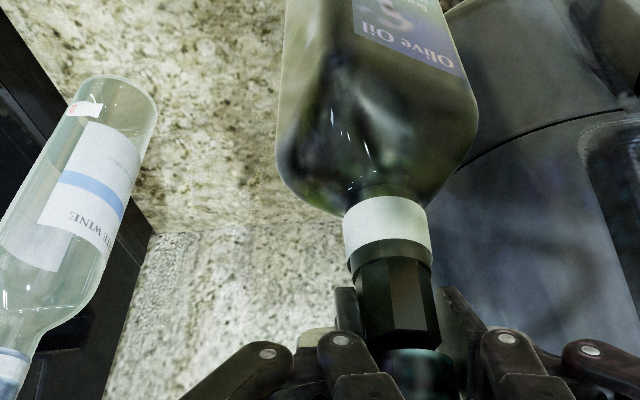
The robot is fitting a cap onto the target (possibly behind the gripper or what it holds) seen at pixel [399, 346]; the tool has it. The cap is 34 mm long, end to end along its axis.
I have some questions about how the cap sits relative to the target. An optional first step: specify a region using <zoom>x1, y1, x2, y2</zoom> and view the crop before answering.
<zoom>350, 240, 510, 400</zoom>
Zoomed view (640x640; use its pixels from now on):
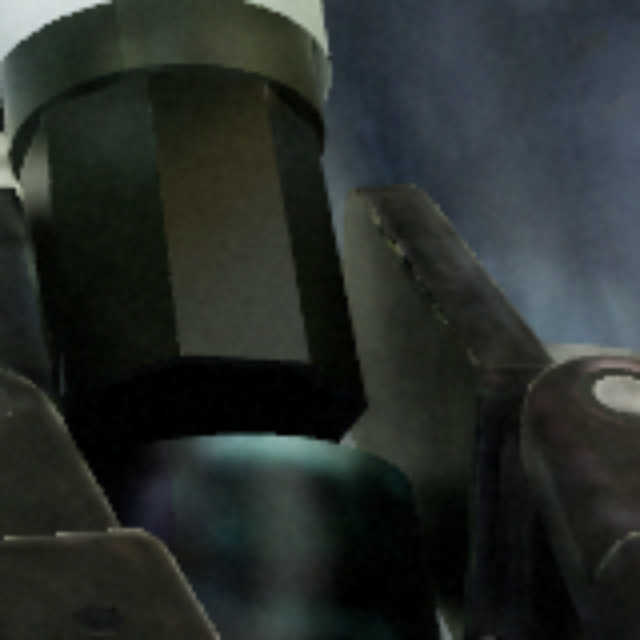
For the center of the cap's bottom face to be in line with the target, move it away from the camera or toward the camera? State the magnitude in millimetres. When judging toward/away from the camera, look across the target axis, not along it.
6 mm toward
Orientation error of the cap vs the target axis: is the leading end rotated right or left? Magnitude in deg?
0°
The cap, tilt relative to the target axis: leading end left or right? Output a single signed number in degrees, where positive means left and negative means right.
0
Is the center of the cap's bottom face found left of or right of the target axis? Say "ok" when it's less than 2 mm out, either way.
ok
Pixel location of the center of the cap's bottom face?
(215, 509)
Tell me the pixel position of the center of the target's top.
(199, 426)
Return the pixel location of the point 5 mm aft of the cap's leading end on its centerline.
(223, 574)
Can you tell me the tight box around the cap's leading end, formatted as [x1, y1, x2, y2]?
[20, 434, 413, 574]
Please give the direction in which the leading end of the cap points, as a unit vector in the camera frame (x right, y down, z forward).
[0.00, -0.77, 0.64]
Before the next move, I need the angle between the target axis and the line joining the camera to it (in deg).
67
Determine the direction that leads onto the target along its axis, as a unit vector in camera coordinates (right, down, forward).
[-0.01, -0.75, 0.66]
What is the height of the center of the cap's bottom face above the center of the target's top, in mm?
5
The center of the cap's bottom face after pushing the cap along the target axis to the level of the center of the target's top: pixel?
(208, 454)
